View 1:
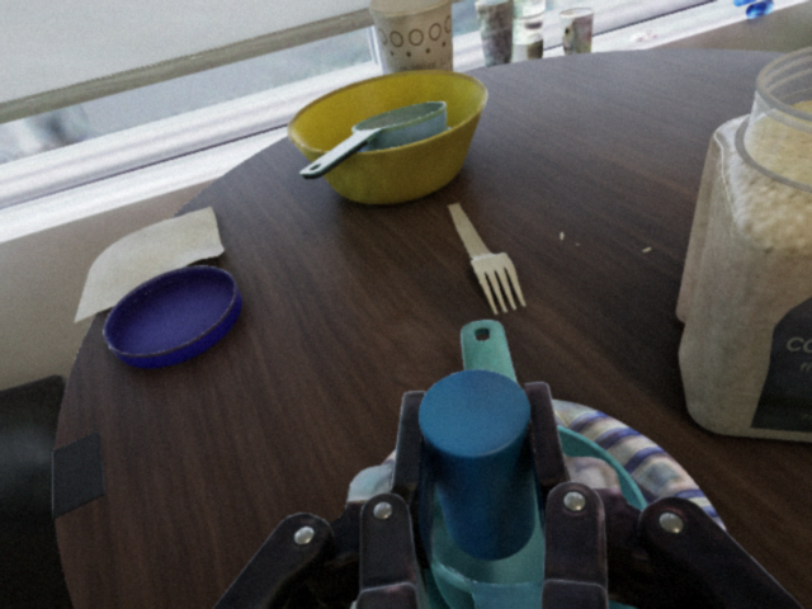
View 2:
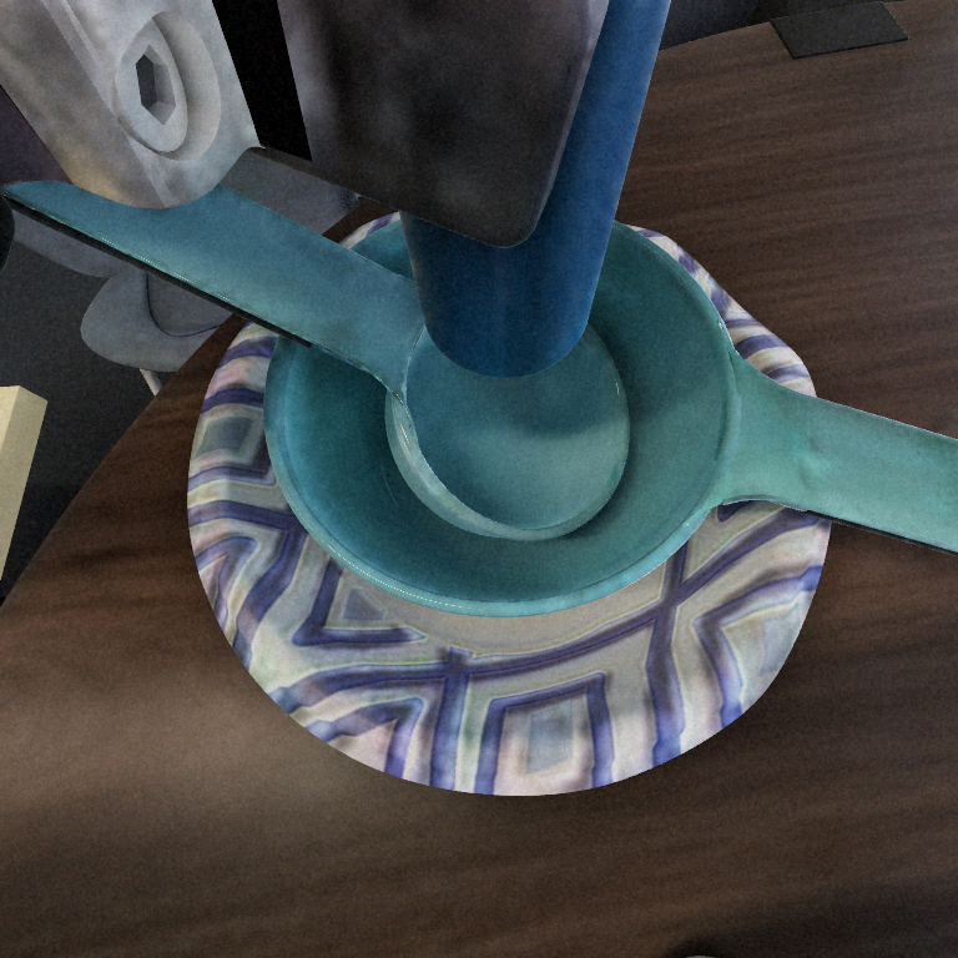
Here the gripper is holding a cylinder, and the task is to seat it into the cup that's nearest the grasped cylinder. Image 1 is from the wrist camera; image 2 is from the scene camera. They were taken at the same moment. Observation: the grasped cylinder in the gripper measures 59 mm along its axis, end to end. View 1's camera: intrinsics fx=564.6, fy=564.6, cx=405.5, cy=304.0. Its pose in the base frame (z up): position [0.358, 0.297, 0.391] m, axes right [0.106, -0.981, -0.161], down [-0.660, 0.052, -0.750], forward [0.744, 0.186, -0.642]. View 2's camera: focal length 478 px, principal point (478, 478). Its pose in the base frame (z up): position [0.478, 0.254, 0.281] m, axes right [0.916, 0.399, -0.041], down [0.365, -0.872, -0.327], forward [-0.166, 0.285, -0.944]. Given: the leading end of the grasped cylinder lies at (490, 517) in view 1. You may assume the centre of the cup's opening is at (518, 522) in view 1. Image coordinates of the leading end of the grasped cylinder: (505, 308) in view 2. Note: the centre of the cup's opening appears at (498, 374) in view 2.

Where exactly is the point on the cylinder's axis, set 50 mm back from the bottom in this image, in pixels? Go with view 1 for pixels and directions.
(477, 428)
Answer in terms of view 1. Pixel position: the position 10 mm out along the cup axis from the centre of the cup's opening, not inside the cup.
(517, 507)
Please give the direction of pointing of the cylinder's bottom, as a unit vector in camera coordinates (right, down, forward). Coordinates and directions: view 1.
[0.17, 0.75, 0.64]
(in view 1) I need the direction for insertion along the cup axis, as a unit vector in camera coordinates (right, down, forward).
[0.16, 0.75, 0.64]
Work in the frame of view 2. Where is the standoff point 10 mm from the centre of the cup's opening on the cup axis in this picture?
(498, 343)
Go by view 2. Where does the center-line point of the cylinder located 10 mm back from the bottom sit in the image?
(506, 267)
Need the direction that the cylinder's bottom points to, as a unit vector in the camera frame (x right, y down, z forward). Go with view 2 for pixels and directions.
[0.04, 0.34, 0.94]
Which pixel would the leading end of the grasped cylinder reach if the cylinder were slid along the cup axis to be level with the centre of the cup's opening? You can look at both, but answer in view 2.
(505, 332)
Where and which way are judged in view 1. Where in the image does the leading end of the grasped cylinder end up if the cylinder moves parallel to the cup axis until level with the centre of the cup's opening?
(491, 527)
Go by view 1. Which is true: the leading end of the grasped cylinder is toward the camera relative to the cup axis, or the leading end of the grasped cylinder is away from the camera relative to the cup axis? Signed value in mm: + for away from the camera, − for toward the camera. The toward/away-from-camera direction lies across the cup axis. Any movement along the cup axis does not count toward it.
-1.7
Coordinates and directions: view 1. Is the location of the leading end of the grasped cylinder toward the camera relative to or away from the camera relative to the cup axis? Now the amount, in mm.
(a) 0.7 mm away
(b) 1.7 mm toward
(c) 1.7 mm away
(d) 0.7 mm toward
b
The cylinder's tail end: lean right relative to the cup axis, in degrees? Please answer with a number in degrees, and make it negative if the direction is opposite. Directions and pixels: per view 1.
0
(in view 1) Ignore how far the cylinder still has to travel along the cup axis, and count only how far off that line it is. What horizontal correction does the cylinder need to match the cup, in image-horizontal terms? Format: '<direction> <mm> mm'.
right 9.3 mm
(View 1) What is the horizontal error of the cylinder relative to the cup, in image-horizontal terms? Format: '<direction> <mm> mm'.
left 9.3 mm
